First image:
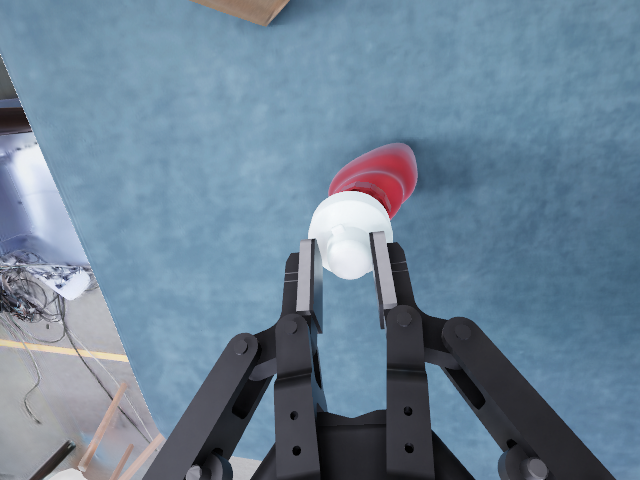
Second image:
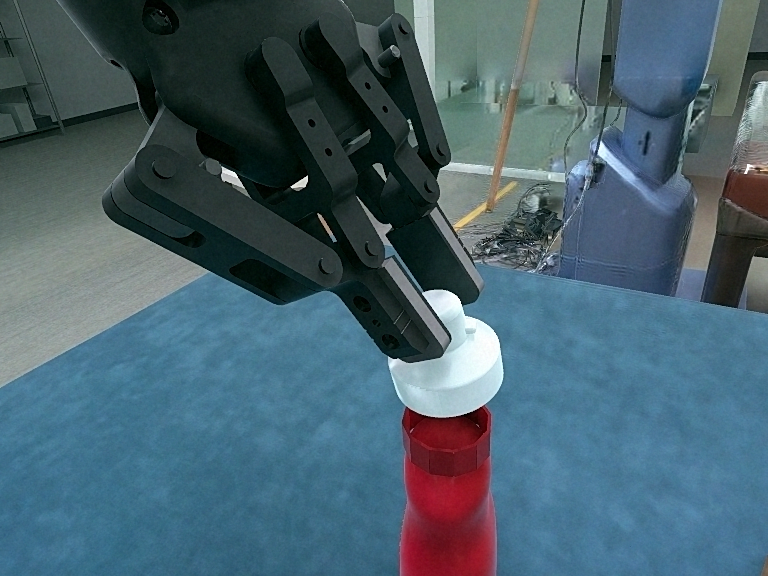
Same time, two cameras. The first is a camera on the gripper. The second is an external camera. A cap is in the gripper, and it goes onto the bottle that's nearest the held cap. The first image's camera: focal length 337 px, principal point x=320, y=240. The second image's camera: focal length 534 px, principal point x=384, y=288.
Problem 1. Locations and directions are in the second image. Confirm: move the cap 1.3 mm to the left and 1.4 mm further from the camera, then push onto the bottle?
Not yet. That move goes the wrong way. Swing the cap's tail end 7.9° to the right and 4.5° further from the camera, pivoting on its leading end. Shift the cap 1.3 mm to the left and 1.4 mm nearer to the camera. Then guide it straight on.
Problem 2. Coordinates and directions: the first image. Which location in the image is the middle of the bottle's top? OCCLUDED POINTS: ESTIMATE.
x=358, y=216
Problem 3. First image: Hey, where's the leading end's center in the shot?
x=350, y=228
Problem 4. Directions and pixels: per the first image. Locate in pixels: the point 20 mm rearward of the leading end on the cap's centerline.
x=349, y=246
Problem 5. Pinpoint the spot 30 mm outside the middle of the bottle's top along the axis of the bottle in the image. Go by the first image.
x=351, y=236
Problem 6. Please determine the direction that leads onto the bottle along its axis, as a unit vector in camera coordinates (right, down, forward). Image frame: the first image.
[0.23, -0.39, 0.89]
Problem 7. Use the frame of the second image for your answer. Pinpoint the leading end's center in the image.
x=448, y=376
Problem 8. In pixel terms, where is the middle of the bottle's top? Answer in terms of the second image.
x=446, y=418
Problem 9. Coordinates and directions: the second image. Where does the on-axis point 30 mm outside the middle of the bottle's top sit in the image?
x=444, y=358
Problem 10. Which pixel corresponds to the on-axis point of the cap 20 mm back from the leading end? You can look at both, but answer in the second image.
x=439, y=337
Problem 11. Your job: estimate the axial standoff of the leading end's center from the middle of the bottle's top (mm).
19.8
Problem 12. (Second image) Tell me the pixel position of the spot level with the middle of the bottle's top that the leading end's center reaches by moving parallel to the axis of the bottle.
x=449, y=415
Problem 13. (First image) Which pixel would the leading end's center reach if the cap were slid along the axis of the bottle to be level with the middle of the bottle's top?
x=355, y=216
